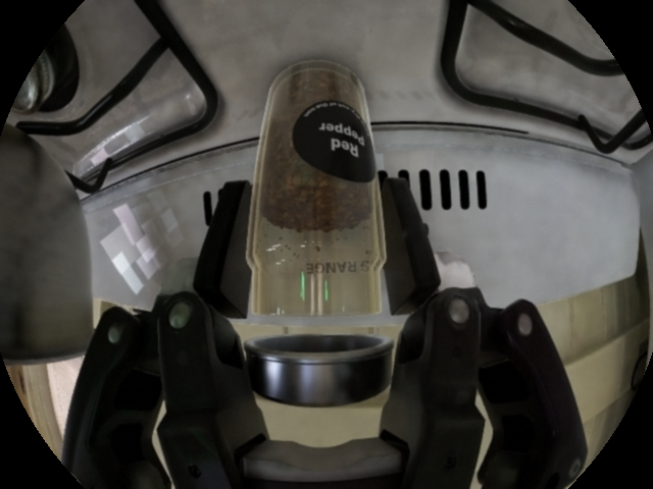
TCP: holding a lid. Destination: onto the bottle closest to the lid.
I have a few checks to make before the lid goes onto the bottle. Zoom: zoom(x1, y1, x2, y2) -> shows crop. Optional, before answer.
zoom(170, 220, 430, 480)
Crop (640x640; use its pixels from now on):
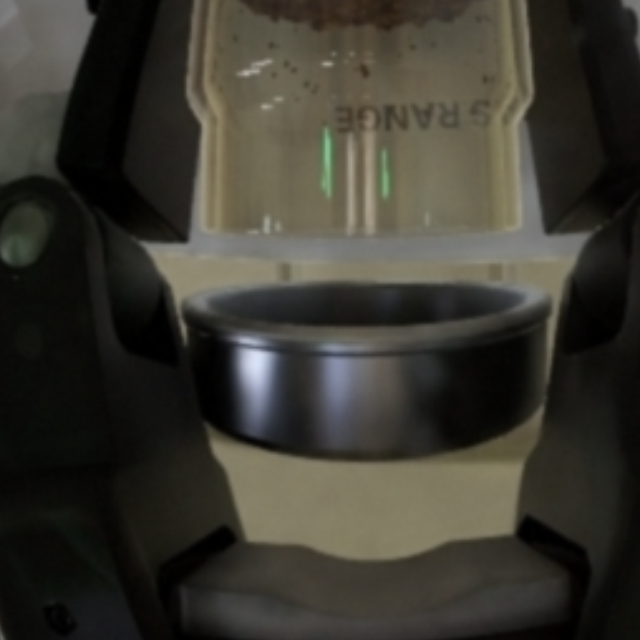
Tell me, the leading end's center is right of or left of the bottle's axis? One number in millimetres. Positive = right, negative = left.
+0.5
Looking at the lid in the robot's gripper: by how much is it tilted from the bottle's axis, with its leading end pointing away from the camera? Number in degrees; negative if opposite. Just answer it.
+1
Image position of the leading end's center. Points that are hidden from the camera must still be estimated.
(366, 297)
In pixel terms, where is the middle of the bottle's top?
(360, 232)
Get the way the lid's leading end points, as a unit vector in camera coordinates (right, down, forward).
[-0.02, -0.96, 0.27]
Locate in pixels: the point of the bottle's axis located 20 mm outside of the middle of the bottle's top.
(363, 387)
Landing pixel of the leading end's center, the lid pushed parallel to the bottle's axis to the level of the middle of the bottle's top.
(365, 231)
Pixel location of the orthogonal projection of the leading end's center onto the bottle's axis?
(361, 299)
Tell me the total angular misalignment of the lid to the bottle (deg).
1
